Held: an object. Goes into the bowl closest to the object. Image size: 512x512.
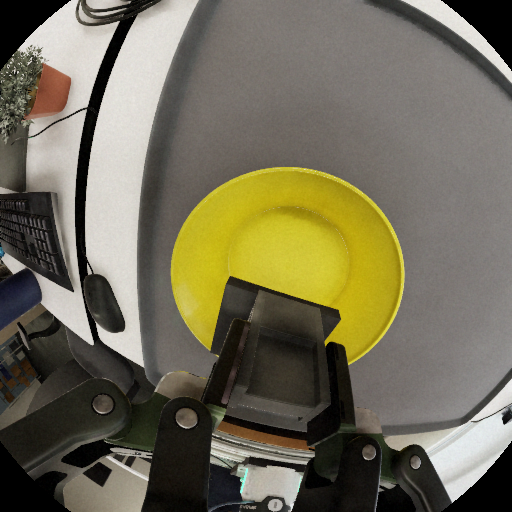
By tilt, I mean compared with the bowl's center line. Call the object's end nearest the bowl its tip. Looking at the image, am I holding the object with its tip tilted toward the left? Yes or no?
Yes

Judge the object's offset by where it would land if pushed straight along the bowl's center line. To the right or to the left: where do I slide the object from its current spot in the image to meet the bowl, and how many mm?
To the right, 7.9 mm

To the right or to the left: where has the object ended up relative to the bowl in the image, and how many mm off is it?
To the left, 7.9 mm

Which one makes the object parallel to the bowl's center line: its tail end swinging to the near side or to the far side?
Near side

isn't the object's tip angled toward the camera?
yes
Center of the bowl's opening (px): (285, 300)
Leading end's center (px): (267, 334)
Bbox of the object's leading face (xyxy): [210, 275, 339, 373]
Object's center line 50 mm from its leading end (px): (254, 415)
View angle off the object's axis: 45 deg
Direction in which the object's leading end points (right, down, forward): [0.14, -0.41, 0.90]
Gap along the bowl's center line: 36.6 mm
